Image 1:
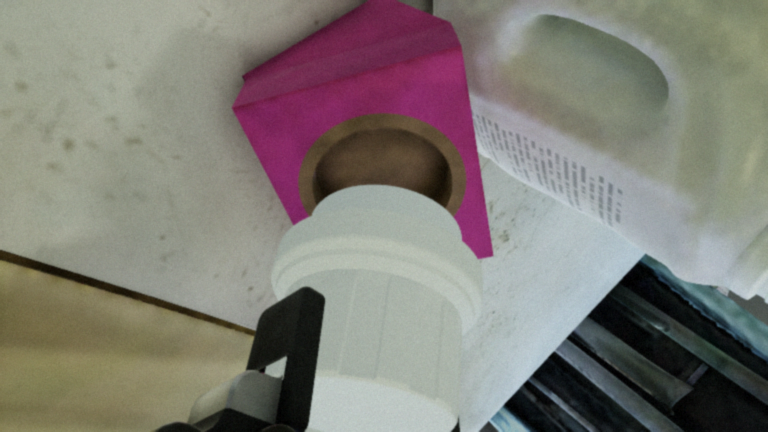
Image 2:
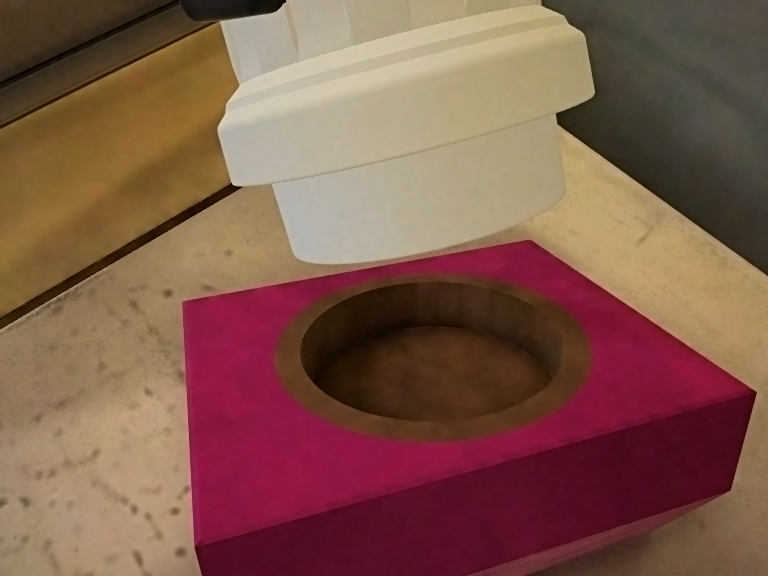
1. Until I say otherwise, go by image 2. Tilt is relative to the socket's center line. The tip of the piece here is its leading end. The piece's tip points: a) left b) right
b

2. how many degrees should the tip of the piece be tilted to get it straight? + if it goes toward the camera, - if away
-8°

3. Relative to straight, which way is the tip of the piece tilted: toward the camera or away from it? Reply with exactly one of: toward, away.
toward

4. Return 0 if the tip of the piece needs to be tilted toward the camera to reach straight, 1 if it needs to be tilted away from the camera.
1
